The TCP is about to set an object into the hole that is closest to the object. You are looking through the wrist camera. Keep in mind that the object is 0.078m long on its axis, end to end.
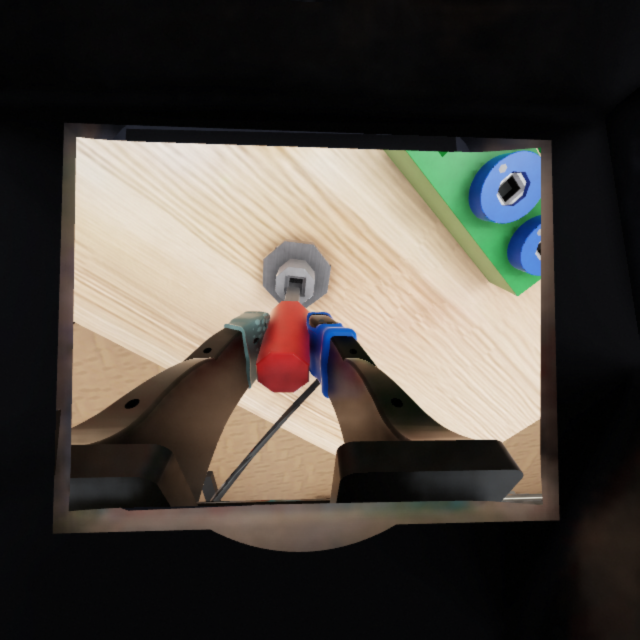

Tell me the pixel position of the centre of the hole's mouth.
[294, 286]
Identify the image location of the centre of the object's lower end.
[293, 291]
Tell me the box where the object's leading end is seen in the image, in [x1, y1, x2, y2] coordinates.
[287, 286, 299, 297]
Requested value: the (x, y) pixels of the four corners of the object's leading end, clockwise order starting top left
[287, 286], [299, 286], [299, 297], [287, 297]
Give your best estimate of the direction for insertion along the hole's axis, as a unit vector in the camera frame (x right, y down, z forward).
[-0.04, -0.45, 0.89]
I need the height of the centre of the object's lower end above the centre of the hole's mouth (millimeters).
1
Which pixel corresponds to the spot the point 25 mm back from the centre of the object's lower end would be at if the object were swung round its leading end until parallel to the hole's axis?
[290, 308]
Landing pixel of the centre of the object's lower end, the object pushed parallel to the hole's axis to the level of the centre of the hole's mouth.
[293, 291]
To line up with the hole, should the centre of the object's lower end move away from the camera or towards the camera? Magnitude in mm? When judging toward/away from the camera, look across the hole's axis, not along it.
3 mm towards
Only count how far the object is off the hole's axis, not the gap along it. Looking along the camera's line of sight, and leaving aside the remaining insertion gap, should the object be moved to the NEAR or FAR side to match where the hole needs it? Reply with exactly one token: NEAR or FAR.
NEAR
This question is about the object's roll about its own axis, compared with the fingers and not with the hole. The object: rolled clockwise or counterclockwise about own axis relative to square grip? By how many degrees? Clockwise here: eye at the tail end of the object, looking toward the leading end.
0°
